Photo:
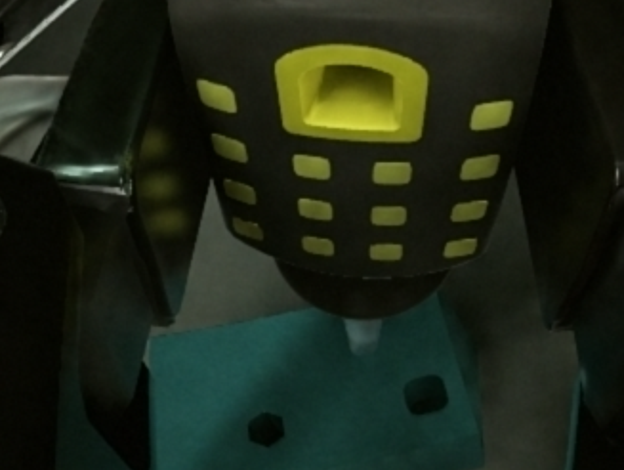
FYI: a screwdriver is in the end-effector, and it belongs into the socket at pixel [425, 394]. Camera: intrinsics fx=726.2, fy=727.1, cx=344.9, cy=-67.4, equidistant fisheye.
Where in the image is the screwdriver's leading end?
(362, 349)
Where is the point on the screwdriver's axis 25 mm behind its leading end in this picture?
(363, 291)
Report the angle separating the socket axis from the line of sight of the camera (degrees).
23
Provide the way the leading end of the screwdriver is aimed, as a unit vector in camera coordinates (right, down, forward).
[0.01, 0.80, 0.60]
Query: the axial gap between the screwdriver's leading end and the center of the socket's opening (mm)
12.2
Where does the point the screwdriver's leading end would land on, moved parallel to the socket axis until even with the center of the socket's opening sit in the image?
(373, 376)
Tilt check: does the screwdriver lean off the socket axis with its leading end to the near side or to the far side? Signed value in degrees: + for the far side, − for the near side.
8
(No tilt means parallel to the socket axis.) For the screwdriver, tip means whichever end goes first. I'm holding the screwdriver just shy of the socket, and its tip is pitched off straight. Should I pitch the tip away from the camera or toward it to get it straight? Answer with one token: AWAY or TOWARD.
TOWARD
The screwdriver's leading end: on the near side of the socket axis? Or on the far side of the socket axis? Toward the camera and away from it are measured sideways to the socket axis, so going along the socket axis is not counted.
Far side
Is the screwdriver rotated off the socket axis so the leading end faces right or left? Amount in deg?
8° left
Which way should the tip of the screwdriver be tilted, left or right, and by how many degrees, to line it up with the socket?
Right, 8 degrees
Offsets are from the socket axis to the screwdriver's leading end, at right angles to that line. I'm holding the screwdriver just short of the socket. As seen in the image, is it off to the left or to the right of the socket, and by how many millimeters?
To the left, 7.7 mm
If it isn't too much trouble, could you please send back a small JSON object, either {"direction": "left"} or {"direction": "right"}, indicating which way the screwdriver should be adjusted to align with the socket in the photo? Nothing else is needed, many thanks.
{"direction": "right"}
